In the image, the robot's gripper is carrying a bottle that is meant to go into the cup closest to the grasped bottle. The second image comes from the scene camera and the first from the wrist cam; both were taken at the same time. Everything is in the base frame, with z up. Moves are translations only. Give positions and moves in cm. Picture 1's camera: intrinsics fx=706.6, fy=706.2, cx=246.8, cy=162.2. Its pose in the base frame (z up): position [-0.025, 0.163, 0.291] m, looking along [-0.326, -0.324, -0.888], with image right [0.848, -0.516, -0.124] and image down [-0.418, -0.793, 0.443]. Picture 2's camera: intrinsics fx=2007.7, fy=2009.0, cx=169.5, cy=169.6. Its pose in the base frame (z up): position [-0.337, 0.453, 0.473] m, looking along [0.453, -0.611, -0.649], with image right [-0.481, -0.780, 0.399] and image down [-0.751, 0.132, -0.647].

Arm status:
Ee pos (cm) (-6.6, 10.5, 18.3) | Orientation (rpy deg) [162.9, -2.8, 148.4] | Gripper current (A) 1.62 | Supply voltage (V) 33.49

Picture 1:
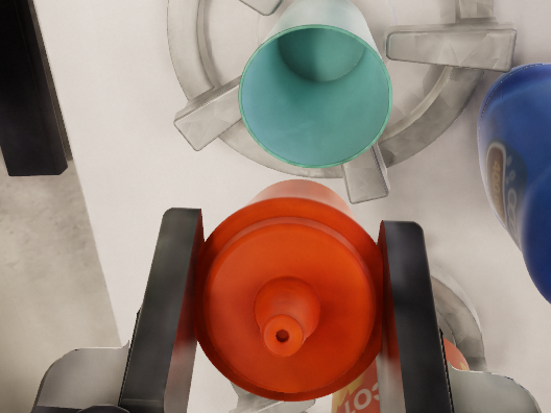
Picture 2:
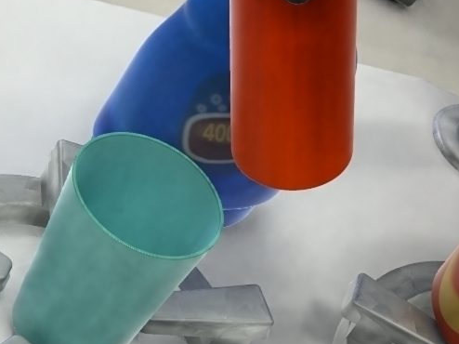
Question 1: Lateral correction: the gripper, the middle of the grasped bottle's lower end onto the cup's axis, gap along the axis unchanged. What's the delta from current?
(1.7, 2.4, 0.0)
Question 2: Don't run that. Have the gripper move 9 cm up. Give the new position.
(-6.6, 10.5, 27.3)
